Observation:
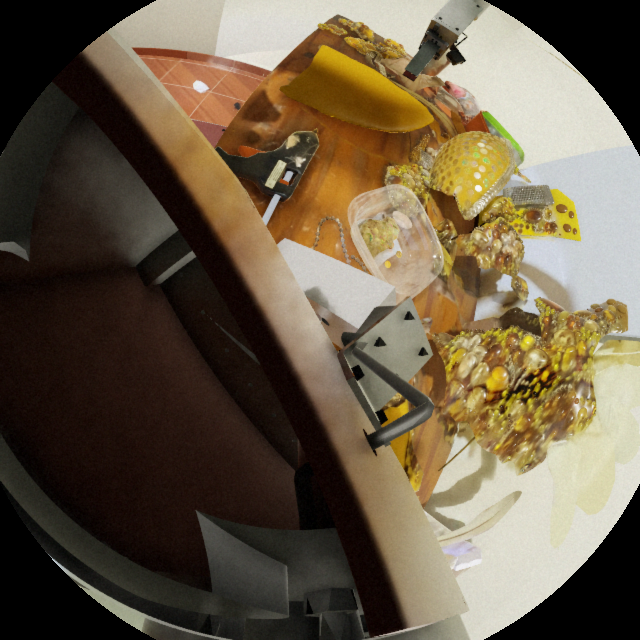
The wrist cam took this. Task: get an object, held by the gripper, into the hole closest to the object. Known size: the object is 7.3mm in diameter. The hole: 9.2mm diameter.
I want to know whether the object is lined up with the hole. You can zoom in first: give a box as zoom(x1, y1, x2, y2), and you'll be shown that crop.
zoom(260, 270, 360, 370)
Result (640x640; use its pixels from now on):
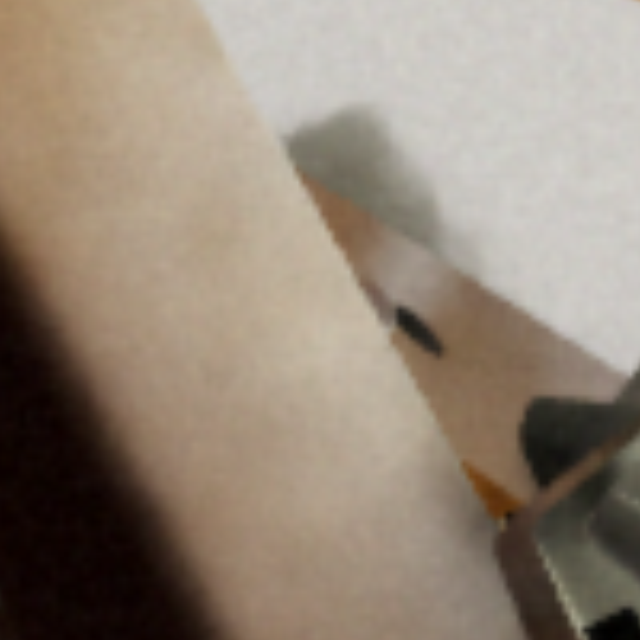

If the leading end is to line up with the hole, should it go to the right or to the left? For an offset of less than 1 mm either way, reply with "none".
right

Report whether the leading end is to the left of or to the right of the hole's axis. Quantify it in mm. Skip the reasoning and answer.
left, 5.5 mm

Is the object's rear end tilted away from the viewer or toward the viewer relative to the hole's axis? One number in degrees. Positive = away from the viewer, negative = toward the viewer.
-13

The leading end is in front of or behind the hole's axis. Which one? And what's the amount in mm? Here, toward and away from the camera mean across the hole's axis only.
Can't tell exactly from this view: probably between 4.0 mm in front and 8.0 mm behind. A closer look or another angle would help.

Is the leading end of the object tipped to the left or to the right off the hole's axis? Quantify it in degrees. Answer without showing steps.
right, 8°

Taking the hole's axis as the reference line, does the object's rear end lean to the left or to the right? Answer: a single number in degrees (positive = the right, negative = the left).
-8

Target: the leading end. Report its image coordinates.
(376, 302)

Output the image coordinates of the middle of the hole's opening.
(415, 328)

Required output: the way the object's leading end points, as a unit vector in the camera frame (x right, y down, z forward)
[0.71, -0.53, 0.46]

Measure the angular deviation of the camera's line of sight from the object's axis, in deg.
62°

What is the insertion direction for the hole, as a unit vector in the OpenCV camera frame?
[0.67, -0.70, 0.25]

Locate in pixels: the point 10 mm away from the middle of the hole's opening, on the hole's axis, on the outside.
(358, 388)

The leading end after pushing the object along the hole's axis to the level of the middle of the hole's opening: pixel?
(383, 294)

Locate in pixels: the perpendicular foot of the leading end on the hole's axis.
(408, 336)
